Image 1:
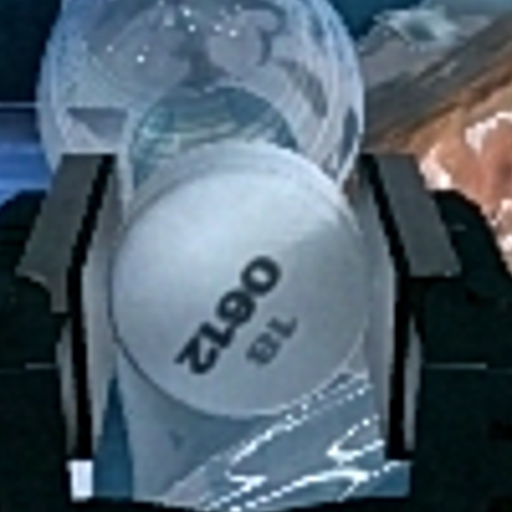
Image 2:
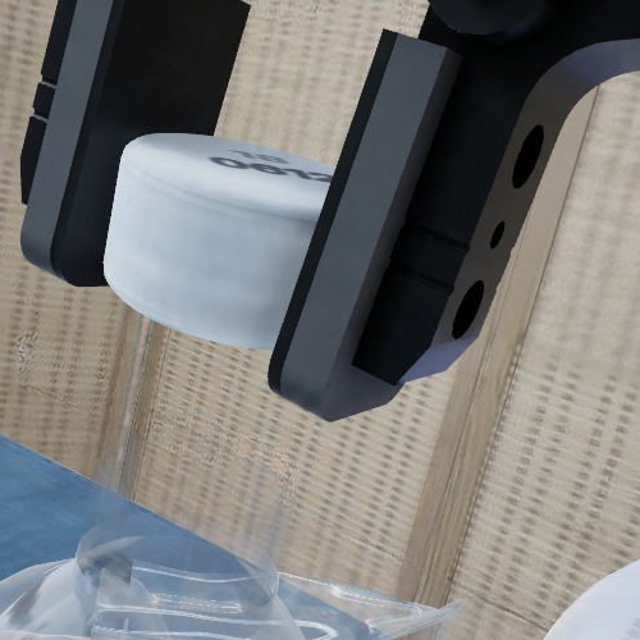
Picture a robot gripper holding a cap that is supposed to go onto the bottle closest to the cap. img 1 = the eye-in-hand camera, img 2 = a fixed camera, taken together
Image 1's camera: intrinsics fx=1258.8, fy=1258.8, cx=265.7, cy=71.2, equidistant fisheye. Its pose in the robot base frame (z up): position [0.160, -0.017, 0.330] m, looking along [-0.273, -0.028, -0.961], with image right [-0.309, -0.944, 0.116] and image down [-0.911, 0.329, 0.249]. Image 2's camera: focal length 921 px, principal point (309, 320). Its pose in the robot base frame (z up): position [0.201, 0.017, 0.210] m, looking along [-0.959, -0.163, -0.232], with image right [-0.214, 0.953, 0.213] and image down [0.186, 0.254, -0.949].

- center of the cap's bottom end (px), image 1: (238, 256)
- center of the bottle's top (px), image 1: (222, 195)
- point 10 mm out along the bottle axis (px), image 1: (228, 221)
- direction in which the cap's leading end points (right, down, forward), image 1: [-0.03, -0.16, 0.99]
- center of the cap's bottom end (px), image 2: (231, 298)
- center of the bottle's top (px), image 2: (197, 474)
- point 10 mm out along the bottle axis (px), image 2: (212, 400)
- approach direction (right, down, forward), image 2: [-0.21, 0.95, 0.23]
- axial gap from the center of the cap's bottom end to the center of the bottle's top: 23.1 mm
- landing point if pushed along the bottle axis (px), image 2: (195, 474)
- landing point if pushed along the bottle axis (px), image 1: (222, 193)
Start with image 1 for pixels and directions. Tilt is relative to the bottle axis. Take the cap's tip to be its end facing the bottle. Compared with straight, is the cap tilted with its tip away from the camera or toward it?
It's tilted with its tip away from the camera.
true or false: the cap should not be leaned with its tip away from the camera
true
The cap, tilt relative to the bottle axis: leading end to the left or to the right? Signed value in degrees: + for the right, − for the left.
4
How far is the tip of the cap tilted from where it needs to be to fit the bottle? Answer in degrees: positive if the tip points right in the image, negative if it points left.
+4°
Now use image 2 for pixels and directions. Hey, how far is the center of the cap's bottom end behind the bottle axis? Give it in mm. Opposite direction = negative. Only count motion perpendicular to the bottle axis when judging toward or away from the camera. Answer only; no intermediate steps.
-0.2
